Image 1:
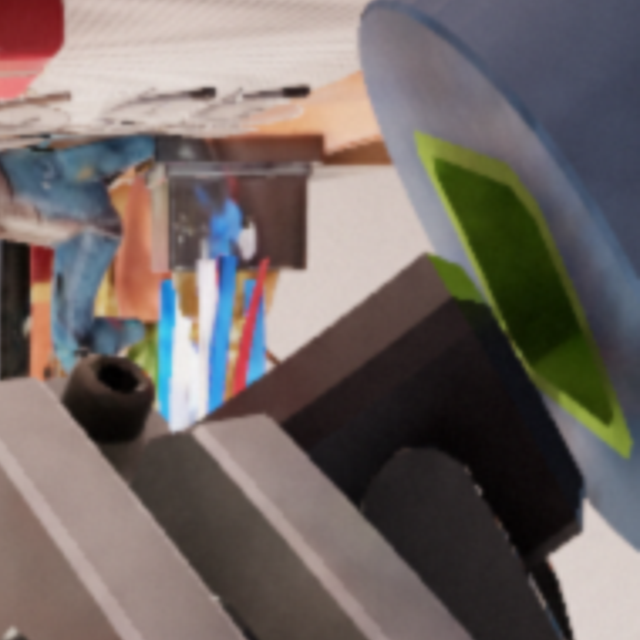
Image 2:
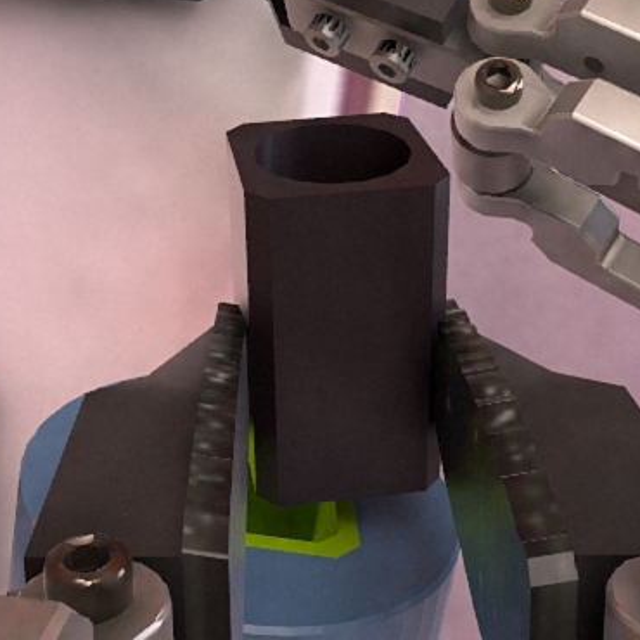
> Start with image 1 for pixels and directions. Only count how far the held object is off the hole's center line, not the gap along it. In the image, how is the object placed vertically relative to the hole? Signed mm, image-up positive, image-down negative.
-5 mm

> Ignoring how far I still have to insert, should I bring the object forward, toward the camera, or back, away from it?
I should bring it back.

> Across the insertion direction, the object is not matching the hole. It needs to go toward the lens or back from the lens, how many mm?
Back from the lens, 9 mm.

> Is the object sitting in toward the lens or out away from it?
in

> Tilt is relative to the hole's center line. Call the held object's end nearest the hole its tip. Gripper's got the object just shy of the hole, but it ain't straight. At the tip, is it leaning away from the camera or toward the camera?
Toward
